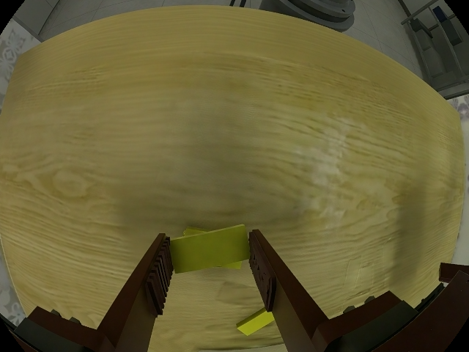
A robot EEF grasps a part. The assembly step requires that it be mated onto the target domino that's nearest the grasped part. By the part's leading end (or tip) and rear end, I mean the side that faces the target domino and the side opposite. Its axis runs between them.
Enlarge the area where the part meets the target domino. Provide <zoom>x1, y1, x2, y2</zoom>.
<zoom>140, 180, 290, 330</zoom>
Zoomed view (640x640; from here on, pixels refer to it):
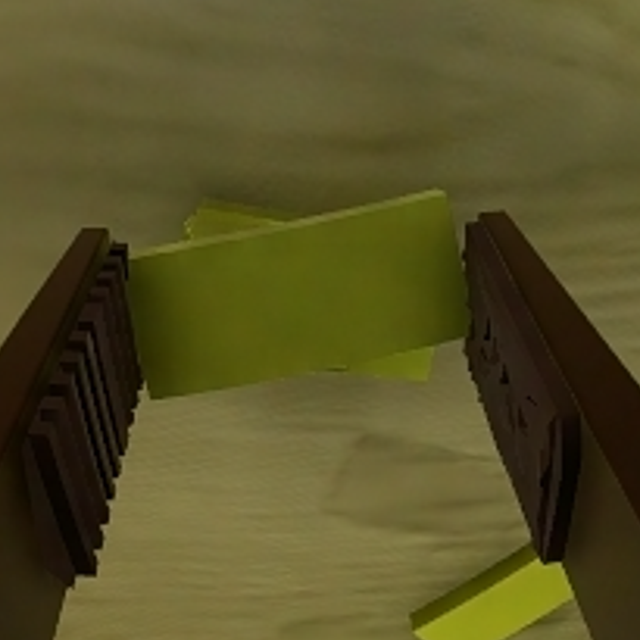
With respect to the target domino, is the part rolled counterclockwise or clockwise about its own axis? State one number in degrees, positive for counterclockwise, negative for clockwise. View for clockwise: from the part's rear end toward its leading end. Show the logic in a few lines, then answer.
Across its leading end, its midline runs from [141, 319] to [453, 255]
Matched to the target domino, that would run from [137, 263] to [455, 311]
So it's rolled about 21° counterclockwise
=> 21
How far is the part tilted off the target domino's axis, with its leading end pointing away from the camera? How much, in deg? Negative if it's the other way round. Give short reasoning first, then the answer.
Leading end at [296, 291]
10 mm back along its center line: [295, 308]
If it were straight, that would be at [294, 320]
The difference has a component of 11.5 px towards the camera
At about 6.98 px/mm, that's 11.5 / 6.98 = 1.6 mm
Its rear end leans asin(1.6 / 10) = 9° that way, so its leading end points away from the camera
=> 9
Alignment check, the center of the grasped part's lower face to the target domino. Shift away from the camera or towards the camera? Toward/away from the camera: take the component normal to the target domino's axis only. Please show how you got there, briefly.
Leading end at [296, 291], target domino at [310, 319]
Gap along the axis ≈ 24.4 mm
Pushed straight on, it lands at [299, 236]
Its miss has a component of 82.0 px towards the camera
Scale that way ≈ 5.34 px/mm
Offset = 82.0 / 5.34 = 15.4 mm
=> Away
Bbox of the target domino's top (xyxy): [175, 244, 449, 383]
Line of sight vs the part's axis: 13°
